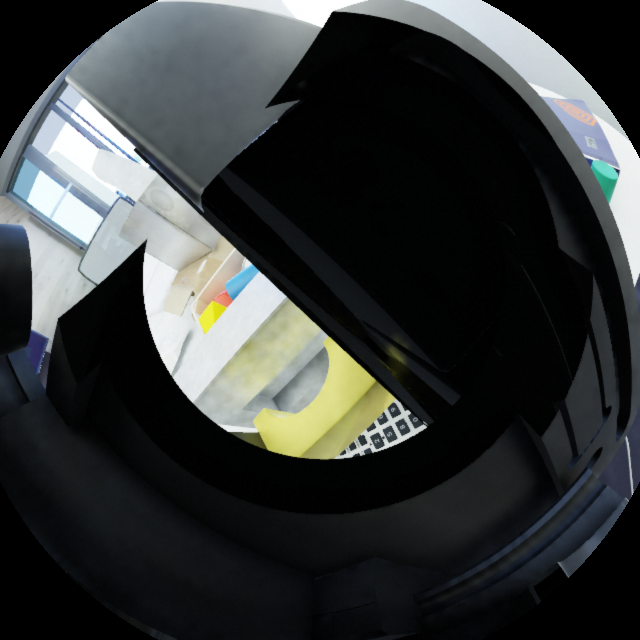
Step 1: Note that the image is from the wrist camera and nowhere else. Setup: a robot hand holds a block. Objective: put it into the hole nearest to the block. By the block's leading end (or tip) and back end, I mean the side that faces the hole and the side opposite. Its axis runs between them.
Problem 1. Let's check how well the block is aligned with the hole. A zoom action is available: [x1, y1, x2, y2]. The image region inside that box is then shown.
[210, 240, 450, 480]
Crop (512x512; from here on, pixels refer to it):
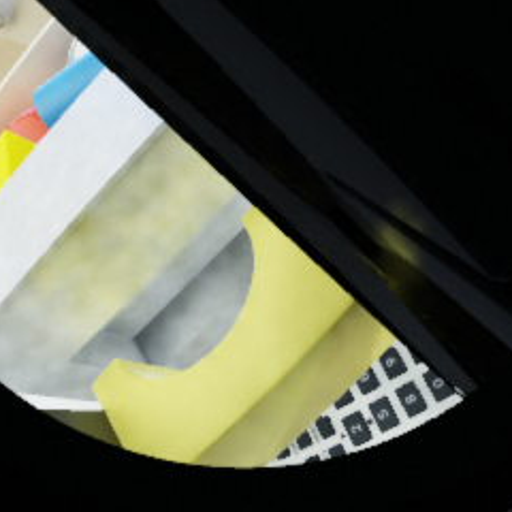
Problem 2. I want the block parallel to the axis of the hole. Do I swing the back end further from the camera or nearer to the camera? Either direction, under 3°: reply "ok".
further
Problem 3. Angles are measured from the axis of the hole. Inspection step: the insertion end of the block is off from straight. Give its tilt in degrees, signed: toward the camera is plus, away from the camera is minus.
-6°
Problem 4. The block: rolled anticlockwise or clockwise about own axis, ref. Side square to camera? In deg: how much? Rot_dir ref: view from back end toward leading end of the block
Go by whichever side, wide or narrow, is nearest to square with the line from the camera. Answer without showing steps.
22° anticlockwise
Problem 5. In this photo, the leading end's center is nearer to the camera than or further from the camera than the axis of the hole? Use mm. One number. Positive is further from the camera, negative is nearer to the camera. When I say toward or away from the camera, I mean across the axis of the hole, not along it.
-0.1
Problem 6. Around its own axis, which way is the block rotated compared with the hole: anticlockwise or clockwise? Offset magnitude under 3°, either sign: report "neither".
anticlockwise
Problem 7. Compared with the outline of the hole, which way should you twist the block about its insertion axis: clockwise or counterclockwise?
Twist it clockwise.
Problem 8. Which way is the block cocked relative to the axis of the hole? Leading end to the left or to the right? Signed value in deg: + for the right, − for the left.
0
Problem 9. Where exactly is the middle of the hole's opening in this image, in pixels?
(201, 285)
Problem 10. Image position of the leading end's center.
(215, 306)
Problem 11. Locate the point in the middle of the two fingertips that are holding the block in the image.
(230, 343)
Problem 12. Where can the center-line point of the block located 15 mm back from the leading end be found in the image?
(252, 356)
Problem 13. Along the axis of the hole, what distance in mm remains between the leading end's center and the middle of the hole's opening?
6.5 mm
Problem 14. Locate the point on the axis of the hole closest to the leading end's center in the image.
(216, 306)
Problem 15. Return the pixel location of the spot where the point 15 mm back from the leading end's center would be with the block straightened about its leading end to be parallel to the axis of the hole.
(254, 358)
